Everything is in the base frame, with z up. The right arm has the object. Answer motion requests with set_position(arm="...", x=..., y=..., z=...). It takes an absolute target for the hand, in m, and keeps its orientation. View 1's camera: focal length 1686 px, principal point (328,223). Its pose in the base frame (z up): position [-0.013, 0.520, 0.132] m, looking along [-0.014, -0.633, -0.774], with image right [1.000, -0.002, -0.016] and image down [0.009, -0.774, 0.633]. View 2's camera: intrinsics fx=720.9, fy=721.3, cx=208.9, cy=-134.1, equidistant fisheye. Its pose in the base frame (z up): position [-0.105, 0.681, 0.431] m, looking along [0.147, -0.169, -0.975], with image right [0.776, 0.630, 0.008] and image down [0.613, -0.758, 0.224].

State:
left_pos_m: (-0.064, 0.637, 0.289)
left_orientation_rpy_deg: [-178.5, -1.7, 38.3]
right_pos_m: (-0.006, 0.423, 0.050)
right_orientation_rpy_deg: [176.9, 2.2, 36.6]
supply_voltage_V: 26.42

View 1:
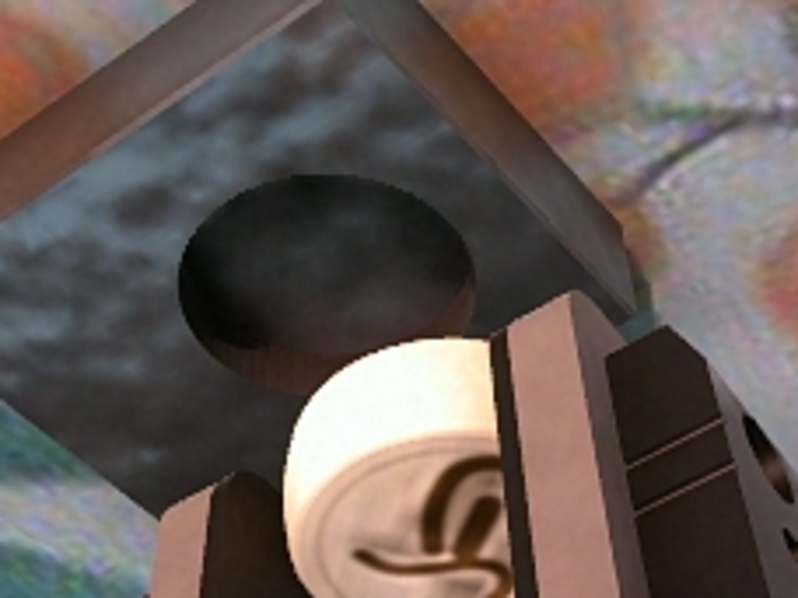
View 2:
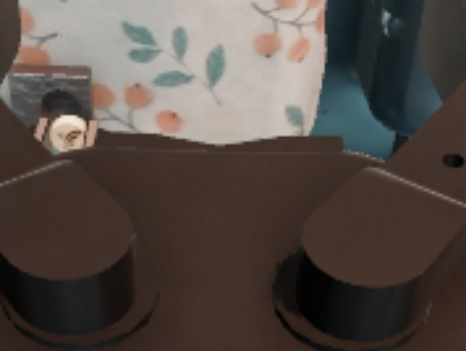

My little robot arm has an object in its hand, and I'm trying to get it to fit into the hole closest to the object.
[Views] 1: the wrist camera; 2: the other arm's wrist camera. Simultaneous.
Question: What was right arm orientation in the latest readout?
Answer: [176.9, 2.2, 36.6]
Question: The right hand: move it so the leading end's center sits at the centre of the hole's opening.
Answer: set_position(arm="right", x=-0.016, y=0.418, z=0.025)
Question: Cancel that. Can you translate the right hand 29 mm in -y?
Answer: set_position(arm="right", x=-0.006, y=0.394, z=0.050)
